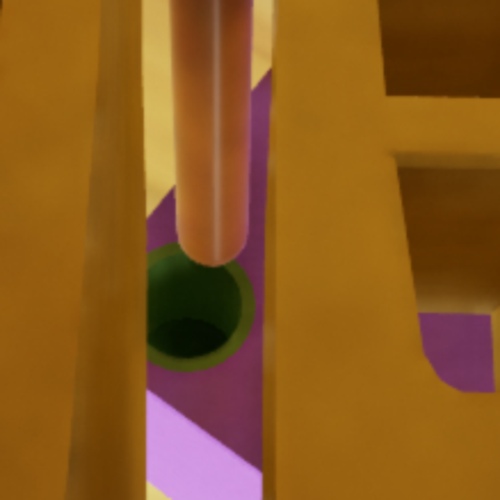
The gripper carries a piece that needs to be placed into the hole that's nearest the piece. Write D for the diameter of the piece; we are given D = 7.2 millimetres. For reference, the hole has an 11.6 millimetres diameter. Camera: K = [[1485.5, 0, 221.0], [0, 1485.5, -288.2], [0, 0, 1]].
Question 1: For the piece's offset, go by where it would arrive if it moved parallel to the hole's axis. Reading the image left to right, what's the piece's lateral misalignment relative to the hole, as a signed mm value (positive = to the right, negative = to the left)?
+3 mm
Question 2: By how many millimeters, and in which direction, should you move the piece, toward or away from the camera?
2 mm toward the camera
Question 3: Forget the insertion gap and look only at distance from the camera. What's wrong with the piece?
Too far from the camera.
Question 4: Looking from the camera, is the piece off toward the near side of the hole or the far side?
Far side
